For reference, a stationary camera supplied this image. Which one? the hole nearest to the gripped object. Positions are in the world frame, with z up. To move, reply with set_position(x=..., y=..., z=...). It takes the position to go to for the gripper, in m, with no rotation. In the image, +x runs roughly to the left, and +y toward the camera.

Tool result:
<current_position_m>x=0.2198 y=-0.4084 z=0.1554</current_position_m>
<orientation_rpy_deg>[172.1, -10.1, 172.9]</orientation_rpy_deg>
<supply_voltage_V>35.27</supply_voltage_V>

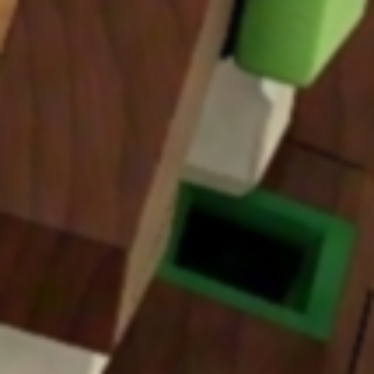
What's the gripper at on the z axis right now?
0.1554 m

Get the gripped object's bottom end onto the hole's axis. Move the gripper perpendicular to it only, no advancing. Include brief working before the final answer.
Now at x=0.2198 y=-0.4084 z=0.1554
Move by x=-0.0064 y=0.0015 z=0.0000
x: 0.2198 - 0.0064 = 0.2134
y: -0.4084 + 0.0015 = -0.4069
z: 0.1554 + 0.0000 = 0.1554
Final answer: set_position(x=0.2134, y=-0.4069, z=0.1554)

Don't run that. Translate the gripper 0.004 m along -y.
set_position(x=0.2198, y=-0.4124, z=0.1554)
